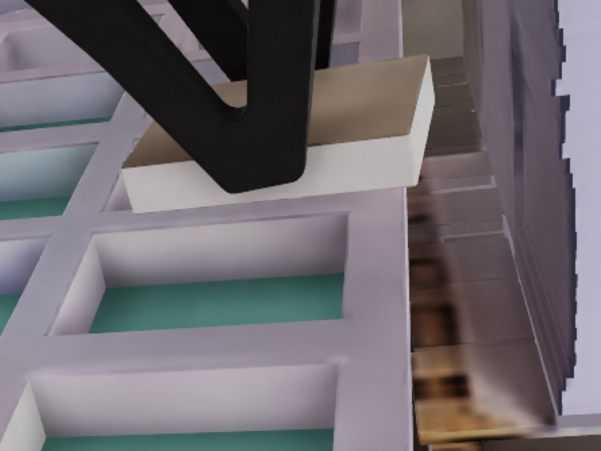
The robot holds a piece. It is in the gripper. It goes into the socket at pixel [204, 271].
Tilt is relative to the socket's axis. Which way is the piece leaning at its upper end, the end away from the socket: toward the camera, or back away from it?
Back away from it

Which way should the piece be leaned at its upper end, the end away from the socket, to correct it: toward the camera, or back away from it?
Toward the camera

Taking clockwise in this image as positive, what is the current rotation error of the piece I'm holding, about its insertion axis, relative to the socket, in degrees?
+6.4°

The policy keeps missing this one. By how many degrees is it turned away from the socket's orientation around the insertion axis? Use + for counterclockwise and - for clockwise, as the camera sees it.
-6.4°

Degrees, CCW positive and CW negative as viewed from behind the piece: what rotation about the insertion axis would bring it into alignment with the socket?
6.4°

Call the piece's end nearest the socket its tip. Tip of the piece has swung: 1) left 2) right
2

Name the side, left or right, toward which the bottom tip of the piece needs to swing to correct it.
left

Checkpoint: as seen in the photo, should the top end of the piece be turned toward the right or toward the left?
right

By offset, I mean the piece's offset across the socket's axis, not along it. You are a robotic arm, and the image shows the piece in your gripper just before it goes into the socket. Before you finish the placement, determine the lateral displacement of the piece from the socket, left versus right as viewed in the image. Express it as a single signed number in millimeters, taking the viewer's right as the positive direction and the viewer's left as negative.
+20 mm

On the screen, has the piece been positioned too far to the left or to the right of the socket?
It has been positioned too far to the right.

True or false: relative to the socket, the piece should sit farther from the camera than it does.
False
